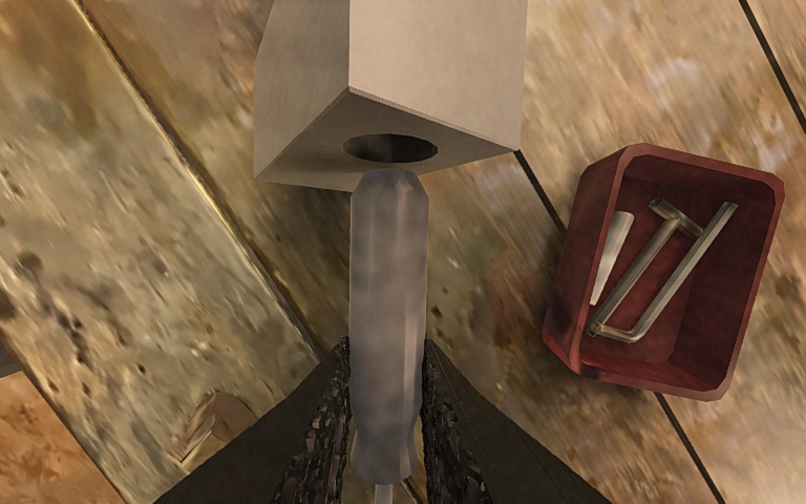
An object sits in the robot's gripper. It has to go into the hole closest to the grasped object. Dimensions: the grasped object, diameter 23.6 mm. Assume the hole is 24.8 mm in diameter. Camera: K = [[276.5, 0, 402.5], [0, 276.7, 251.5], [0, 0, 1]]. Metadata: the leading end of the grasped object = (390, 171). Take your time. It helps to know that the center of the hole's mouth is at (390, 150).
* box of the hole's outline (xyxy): [342, 133, 437, 163]
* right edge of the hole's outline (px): (437, 153)
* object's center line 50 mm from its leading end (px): (387, 332)
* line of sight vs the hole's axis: 73.6°
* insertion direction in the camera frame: [0.03, -1.00, -0.06]
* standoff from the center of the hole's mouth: 3.0 mm
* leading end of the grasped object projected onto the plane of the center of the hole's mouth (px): (391, 161)
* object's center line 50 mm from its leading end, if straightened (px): (386, 332)
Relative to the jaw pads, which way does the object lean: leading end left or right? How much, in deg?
right, 0.5°
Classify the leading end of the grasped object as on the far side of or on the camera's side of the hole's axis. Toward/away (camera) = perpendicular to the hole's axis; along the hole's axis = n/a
far side
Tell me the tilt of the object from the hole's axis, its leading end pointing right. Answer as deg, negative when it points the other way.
-0.3
